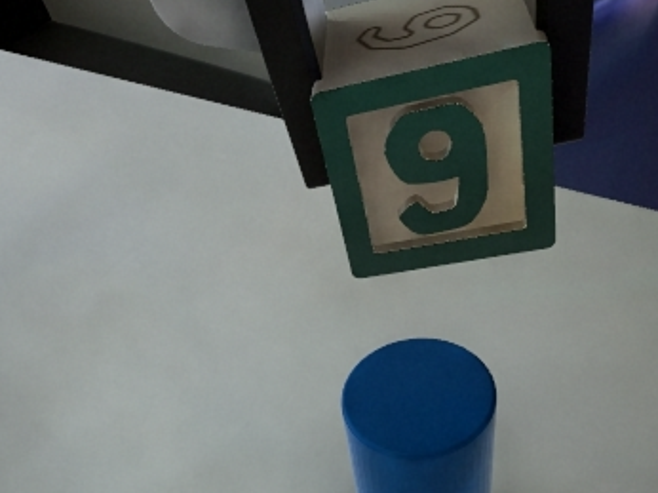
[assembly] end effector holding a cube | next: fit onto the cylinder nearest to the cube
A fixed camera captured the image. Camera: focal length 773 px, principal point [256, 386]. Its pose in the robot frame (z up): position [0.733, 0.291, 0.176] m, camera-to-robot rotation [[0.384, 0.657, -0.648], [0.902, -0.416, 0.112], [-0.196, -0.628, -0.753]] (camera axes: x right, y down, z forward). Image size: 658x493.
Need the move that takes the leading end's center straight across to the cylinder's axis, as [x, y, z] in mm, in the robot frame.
[7.4, -11.0, 0.0]

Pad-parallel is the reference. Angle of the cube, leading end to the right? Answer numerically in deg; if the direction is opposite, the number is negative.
0

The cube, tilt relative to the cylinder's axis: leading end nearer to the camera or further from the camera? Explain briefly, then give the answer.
If it were straight, the cube would be seen about 51° from end-on
It's seen about 58° from end-on
Its top leans 58 - 51 = 7° further from the camera, so its leading end points nearer to the camera
So: nearer

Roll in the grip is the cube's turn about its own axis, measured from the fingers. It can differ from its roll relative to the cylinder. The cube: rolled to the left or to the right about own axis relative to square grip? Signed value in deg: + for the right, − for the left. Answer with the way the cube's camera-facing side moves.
0

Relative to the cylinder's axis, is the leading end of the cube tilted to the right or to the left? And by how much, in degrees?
right, 5°

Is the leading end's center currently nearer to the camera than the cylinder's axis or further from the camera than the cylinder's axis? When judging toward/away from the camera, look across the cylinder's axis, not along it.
further

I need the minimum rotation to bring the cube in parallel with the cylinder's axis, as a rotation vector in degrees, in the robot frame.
[-1, 8, 0]

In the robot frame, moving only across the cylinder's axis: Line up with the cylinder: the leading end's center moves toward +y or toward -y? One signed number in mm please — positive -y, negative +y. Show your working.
Move to the right ≈ -5.9 mm, along [0.49, 0.87, 0.00]
Move further from the camera ≈ -11.8 mm, along [-0.87, 0.49, 0.00]
y: -5.9 × 0.87 + -11.8 × 0.49 = -10.9 mm
So: 10.9
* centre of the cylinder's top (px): [416, 392]
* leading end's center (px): [444, 210]
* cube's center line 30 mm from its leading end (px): [420, 24]
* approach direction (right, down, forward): [0.20, 0.63, 0.75]
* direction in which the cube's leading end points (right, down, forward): [0.27, 0.71, 0.66]
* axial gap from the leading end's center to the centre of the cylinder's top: 32.4 mm
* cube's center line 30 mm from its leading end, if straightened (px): [441, 31]
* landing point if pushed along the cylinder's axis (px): [446, 343]
